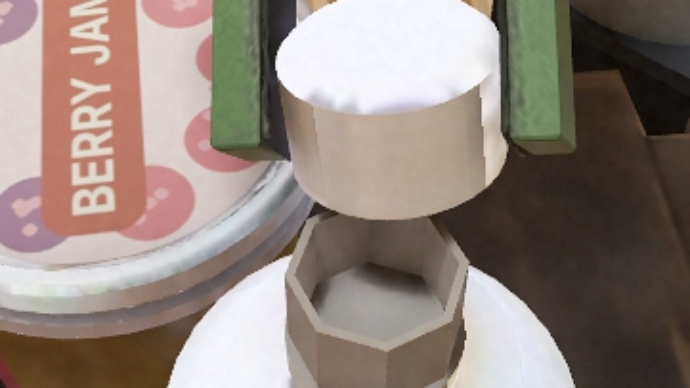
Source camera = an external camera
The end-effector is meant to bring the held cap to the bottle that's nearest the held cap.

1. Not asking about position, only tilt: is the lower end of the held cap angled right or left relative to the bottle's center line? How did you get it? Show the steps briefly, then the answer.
Lower end at (398,152)
20 mm back along its center line: (386,41)
If it were straight, that would be at (403,66)
The difference has a component of 18.1 px left
At about 6.98 px/mm, that's 18.1 / 6.98 = 2.6 mm
Its back end leans asin(2.6 / 20) = 7° that way, so its lower end points right
Answer: Right

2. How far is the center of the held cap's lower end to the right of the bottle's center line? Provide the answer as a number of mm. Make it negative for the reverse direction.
2.4

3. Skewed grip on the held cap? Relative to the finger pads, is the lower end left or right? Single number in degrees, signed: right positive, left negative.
-1

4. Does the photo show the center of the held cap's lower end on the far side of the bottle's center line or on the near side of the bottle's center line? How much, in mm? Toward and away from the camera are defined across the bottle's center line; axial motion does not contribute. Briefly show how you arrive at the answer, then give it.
Lower end at (398,152), bottle at (377,268)
Gap along the axis ≈ 6.5 mm
Pushed straight on, it lands at (397,177)
Its miss has a component of 92.4 px to the far side
Scale that way ≈ 5.39 px/mm
Offset = 92.4 / 5.39 = 17.1 mm
Answer: Far side, 17.1 mm

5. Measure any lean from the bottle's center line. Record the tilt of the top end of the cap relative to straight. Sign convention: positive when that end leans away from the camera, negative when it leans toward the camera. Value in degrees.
16°

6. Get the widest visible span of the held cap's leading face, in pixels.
215 px

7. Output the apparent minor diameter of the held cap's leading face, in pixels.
126 px

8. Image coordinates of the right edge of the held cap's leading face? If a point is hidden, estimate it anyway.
(507,146)

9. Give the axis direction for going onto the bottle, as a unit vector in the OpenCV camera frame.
[0.01, 0.64, 0.77]

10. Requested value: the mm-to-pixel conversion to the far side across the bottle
5.7

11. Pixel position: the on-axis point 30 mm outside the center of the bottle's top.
(382,145)

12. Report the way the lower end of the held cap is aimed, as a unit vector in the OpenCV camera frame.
[0.12, 0.82, 0.55]

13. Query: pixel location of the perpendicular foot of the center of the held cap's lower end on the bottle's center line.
(378,244)
